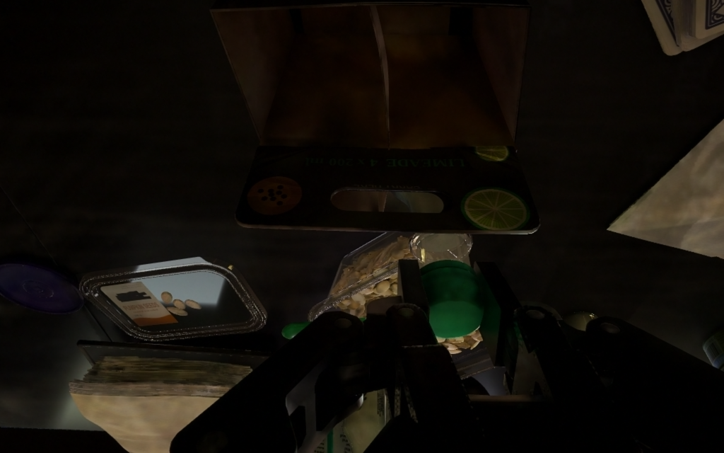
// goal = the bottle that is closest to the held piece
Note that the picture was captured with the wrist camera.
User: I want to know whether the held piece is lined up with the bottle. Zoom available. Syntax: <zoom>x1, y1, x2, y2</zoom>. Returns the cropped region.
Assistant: <zoom>370, 220, 500, 350</zoom>
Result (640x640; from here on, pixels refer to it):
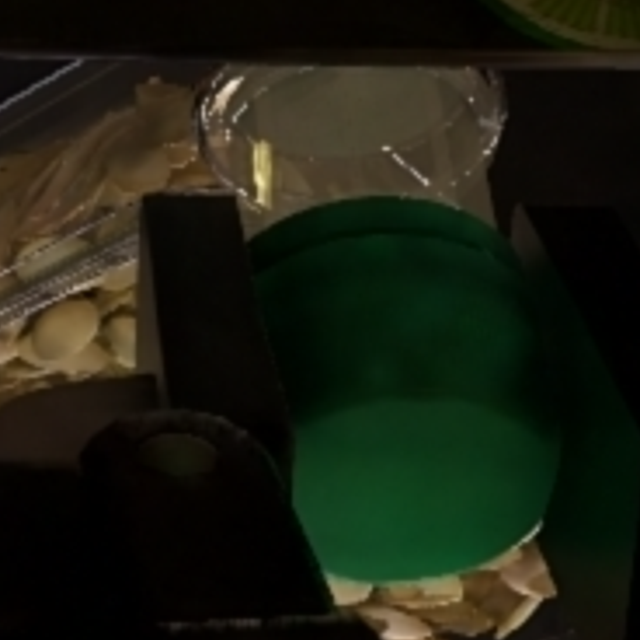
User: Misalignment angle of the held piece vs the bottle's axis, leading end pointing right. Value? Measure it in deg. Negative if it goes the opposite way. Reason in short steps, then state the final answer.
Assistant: Leading end at [366, 303]
10 mm back along its center line: [382, 404]
If it were straight, that would be at [380, 409]
The difference has a component of 3.0 px right
At about 13.38 px/mm, that's 3.0 / 13.38 = 0.2 mm
Its back end leans asin(0.2 / 10) = 1° that way, so its leading end points left
=> -1
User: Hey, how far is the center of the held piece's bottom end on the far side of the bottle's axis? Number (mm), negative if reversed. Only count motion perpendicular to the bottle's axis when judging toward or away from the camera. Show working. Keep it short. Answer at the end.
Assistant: Leading end at [366, 303], bottle at [368, 272]
Gap along the axis ≈ 4.5 mm
Pushed straight on, it lands at [361, 258]
Its miss has a component of 14.2 px to the near side
Scale that way ≈ 7.65 px/mm
Offset = 14.2 / 7.65 = 1.9 mm
=> -1.9
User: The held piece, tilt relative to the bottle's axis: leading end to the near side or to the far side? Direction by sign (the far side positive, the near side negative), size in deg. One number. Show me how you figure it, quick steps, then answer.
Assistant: If it were straight, the held piece would be seen about 53° from end-on
It's seen about 50° from end-on
Its back end leans 53 - 50 = 3° to the near side, so its leading end points to the far side
=> 3
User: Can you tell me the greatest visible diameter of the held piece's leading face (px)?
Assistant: 320
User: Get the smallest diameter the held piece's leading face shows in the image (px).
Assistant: 206
